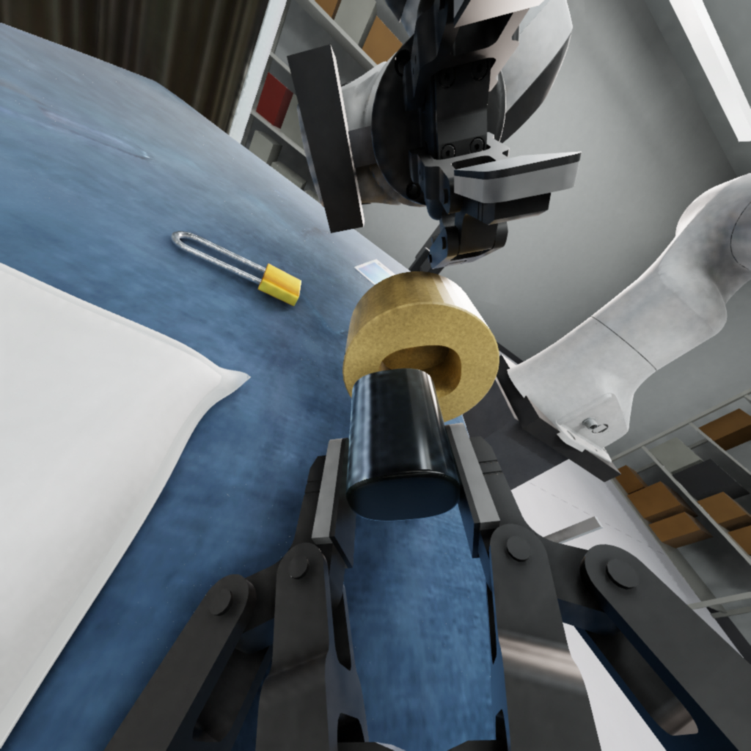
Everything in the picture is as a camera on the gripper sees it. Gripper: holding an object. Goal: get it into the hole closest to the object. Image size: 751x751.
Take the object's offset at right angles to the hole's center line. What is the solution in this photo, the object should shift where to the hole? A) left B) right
B

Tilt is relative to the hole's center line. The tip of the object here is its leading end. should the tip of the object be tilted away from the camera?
yes

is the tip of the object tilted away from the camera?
no

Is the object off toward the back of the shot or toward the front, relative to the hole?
Toward the back

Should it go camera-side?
Yes.
